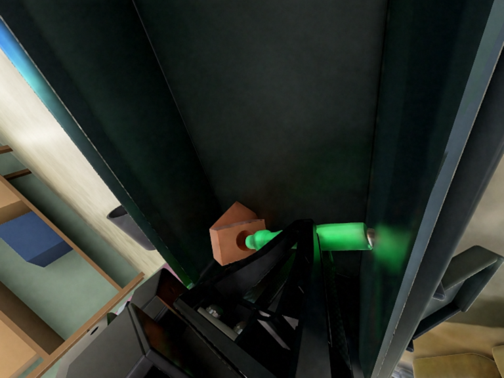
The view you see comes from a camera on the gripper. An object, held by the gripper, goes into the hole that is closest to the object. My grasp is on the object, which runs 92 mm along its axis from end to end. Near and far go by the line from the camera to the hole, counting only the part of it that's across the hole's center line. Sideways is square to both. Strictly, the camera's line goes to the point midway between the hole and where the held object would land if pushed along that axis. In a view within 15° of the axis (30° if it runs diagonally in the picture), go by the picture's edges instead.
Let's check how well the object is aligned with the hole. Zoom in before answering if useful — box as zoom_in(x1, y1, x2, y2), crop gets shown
zoom_in(190, 190, 290, 290)
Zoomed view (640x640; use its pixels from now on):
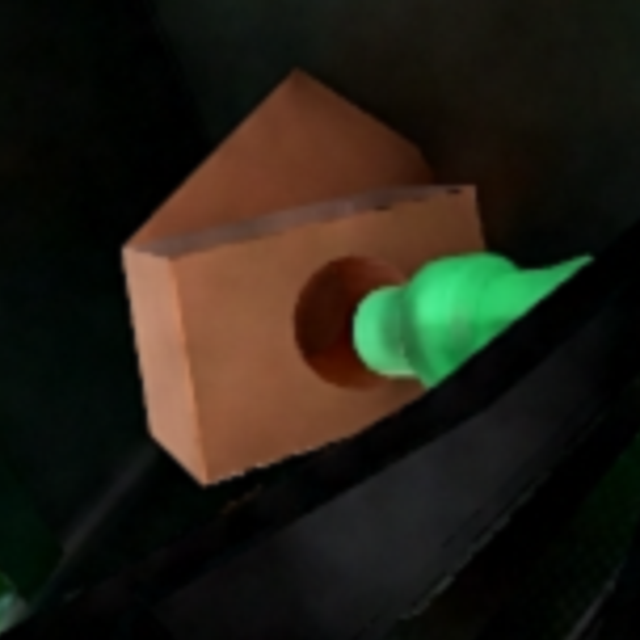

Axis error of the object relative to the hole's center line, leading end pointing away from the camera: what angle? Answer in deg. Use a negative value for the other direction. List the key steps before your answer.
Leading end at (384, 331)
10 mm back along its center line: (437, 329)
If it were straight, that would be at (415, 340)
The difference has a component of 20.1 px away from the camera
At about 6.95 px/mm, that's 20.1 / 6.95 = 2.9 mm
Its back end leans asin(2.9 / 10) = 17° that way, so its leading end points towards the camera
So: -17

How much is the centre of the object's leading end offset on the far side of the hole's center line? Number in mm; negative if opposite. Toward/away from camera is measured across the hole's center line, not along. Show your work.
Leading end at (384, 331), hole at (359, 322)
Gap along the axis ≈ 10.8 mm
Pushed straight in, it lands at (354, 323)
Its miss has a component of 5.5 px towards the camera
Scale that way ≈ 6.3 px/mm
Offset = 5.5 / 6.3 = 0.9 mm
So: -0.9

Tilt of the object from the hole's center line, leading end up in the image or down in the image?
Down
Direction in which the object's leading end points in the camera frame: [-0.70, 0.25, 0.67]
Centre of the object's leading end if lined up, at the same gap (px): (390, 330)
